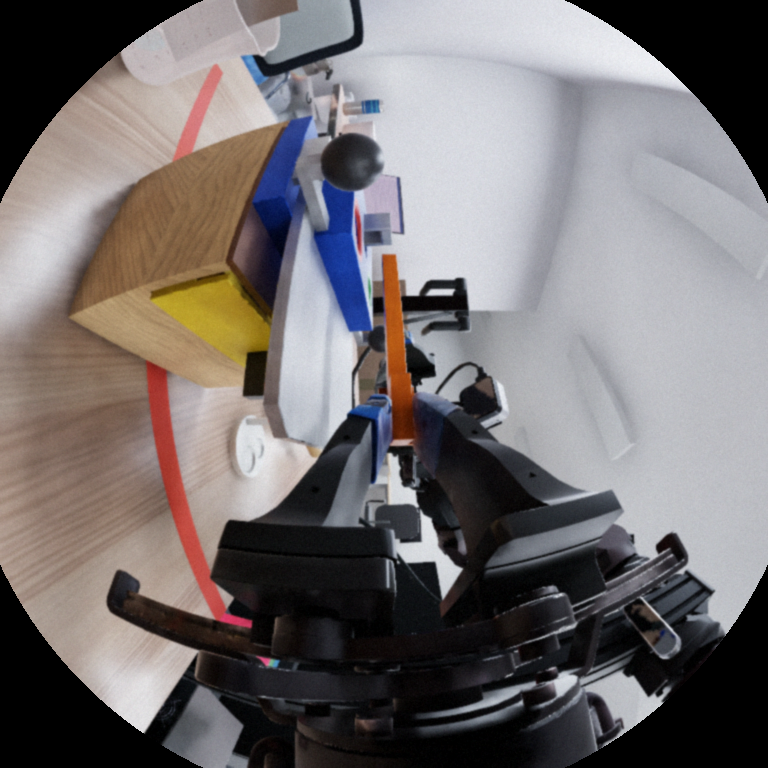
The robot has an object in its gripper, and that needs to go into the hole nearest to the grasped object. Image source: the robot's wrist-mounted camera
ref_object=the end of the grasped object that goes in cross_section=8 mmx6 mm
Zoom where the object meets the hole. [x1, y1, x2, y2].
[330, 220, 430, 320]
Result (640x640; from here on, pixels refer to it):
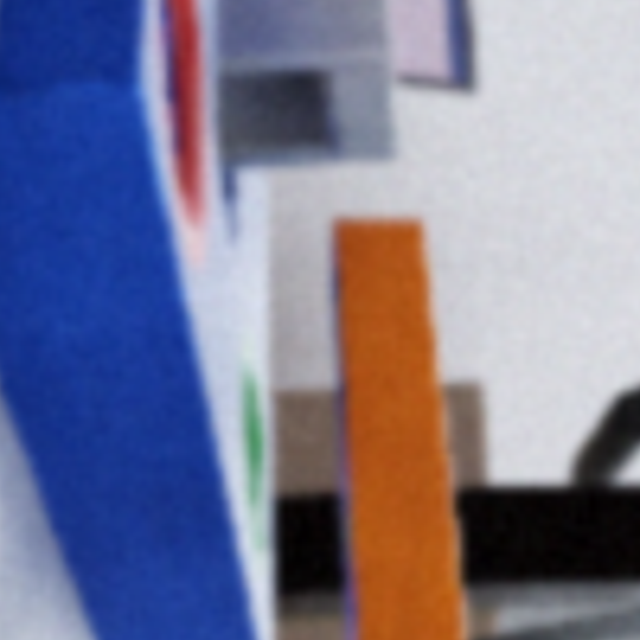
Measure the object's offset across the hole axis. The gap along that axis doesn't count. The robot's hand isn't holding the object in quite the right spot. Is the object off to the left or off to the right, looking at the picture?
It's off to the right.
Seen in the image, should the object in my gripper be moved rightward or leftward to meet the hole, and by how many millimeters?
Leftward, 9.8 mm
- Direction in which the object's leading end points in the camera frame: [-0.03, -0.95, 0.31]
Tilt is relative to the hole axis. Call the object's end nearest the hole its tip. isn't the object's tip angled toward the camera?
no
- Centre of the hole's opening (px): (266,112)
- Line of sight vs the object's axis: 47.2°
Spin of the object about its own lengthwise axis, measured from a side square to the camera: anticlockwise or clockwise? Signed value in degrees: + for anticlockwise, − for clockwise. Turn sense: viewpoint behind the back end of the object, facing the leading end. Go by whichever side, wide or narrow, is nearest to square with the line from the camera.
-5.8
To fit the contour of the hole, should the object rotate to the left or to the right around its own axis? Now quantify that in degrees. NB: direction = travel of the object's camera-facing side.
Left, 5.9°
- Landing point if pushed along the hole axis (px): (371,107)
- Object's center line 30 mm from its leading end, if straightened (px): (390,511)
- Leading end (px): (377,234)
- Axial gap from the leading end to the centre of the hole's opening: 16.4 mm
